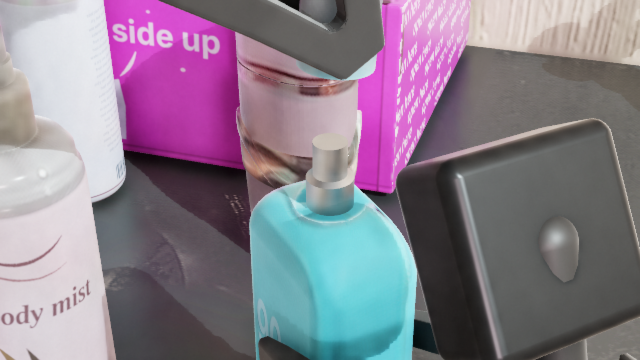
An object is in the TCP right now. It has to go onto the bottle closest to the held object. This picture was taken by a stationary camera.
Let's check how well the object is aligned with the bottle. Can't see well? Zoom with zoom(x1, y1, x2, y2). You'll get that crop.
zoom(270, 30, 440, 200)
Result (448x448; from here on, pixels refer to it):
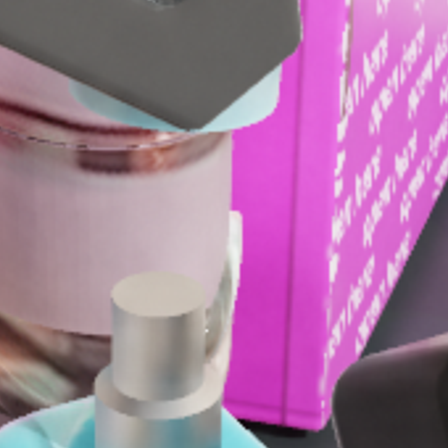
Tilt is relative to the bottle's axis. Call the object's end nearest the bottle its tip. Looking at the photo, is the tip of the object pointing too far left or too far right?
It's pointing too far left.
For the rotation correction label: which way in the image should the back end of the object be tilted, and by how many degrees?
Left, 4°
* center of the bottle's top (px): x=158, y=293
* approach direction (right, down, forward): [0.01, 0.85, 0.53]
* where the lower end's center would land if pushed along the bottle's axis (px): x=171, y=299
